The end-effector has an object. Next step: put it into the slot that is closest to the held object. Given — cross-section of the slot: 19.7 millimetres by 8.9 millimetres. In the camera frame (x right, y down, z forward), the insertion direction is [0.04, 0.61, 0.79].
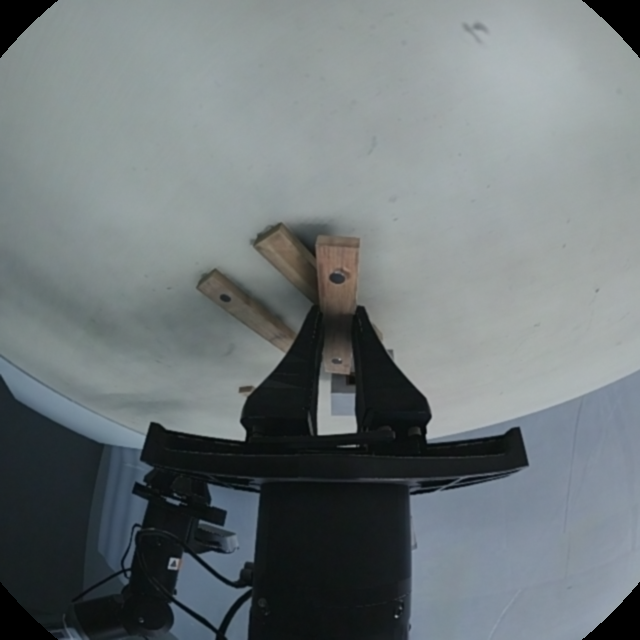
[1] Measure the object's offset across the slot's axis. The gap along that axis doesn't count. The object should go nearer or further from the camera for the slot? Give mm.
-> Nearer, 2.5 mm.
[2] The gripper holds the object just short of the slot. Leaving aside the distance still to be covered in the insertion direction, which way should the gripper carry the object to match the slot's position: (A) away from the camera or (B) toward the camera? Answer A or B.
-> B
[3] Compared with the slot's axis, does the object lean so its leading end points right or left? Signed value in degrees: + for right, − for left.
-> 0
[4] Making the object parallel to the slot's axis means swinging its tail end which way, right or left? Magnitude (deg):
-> 0 degrees
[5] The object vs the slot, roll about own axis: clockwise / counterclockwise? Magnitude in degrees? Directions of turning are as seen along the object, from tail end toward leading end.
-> 7 degrees clockwise
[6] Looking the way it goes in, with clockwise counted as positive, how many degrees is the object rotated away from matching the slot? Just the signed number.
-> +7
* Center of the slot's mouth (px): [362, 378]
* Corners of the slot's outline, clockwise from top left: [348, 373], [375, 373], [376, 384], [348, 384]
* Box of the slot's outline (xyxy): [348, 373, 376, 384]
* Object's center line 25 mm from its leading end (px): [337, 350]
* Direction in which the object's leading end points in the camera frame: [0.05, 0.61, 0.79]
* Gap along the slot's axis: 6.7 mm
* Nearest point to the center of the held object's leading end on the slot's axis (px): [363, 374]
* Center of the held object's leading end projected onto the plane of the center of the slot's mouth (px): [337, 373]
